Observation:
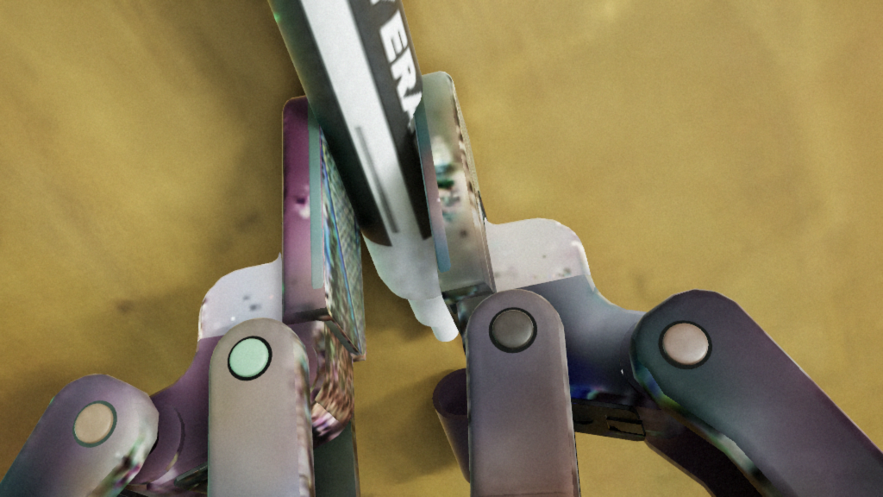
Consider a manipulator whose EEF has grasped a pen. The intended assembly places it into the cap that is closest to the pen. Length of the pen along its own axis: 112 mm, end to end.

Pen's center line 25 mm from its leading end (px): [419, 250]
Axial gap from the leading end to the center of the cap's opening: 15.1 mm
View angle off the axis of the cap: 42°
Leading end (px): [446, 331]

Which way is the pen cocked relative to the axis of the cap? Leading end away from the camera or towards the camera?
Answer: Away
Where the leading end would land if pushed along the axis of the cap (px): [462, 380]

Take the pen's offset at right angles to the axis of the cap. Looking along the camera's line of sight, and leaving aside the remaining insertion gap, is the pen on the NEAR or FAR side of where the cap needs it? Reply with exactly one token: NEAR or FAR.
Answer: FAR

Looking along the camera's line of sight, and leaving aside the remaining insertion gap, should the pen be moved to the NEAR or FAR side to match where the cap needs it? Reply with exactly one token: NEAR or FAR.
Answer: NEAR
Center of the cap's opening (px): [465, 393]
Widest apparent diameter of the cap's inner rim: 55 px
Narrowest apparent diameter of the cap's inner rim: 41 px
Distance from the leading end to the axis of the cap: 3.7 mm
